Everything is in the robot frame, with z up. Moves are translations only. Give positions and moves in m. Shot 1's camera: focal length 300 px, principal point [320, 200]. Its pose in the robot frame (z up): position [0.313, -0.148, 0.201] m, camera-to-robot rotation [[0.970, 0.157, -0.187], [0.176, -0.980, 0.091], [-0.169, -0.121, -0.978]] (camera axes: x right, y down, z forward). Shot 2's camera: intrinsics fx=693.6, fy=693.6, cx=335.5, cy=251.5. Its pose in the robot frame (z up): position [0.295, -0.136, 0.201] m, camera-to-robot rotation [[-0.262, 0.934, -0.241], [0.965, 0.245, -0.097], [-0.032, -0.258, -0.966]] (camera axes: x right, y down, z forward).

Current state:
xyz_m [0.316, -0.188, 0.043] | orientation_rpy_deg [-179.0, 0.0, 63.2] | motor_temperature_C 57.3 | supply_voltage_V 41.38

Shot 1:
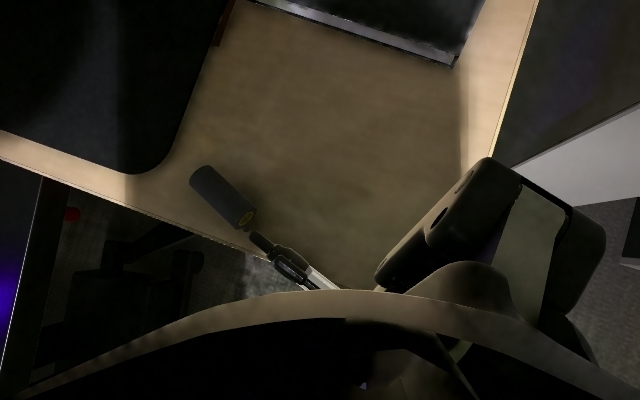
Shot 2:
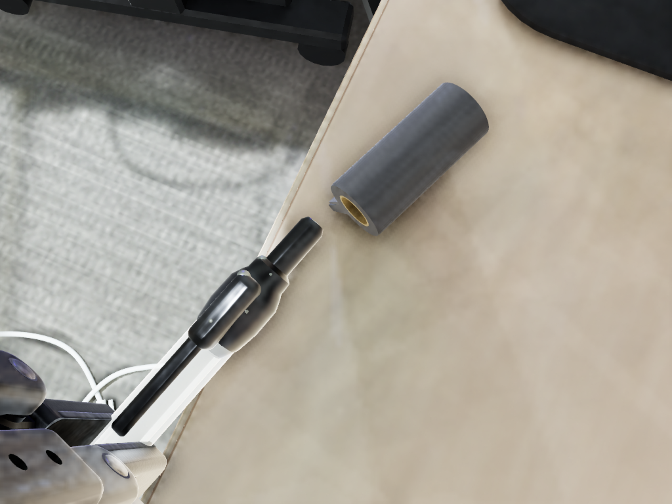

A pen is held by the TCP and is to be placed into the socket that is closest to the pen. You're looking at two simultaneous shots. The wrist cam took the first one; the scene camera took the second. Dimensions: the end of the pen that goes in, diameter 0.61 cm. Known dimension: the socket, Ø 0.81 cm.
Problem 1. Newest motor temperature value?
57.3 C
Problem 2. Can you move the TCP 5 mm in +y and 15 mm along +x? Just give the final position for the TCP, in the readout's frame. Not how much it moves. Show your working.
Now at [0.316, -0.188, 0.043]
Move by [0.015, 0.005, 0.000]
x: 0.316 + 0.015 = 0.331
y: -0.188 + 0.005 = -0.183
z: 0.043 + 0.000 = 0.043
Answer: [0.331, -0.183, 0.043]
